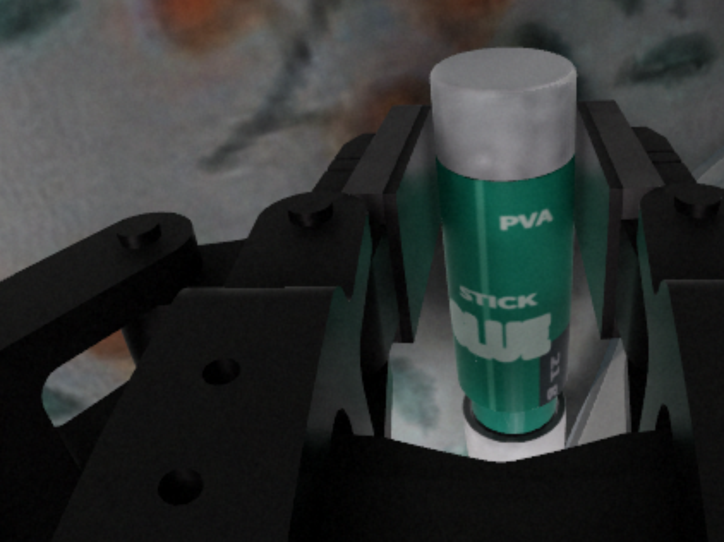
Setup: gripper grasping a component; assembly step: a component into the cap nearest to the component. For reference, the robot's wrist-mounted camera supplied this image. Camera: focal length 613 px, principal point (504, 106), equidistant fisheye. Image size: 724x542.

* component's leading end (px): (514, 401)
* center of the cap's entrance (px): (514, 403)

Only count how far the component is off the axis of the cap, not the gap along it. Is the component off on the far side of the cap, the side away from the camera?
No
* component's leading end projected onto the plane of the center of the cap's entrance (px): (514, 409)
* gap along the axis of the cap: 2.6 mm
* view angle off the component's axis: 41°
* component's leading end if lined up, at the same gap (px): (513, 396)
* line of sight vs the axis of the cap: 41°
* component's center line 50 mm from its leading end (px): (508, 220)
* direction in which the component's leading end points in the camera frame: [0.03, 0.93, 0.37]
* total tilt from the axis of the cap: 1°
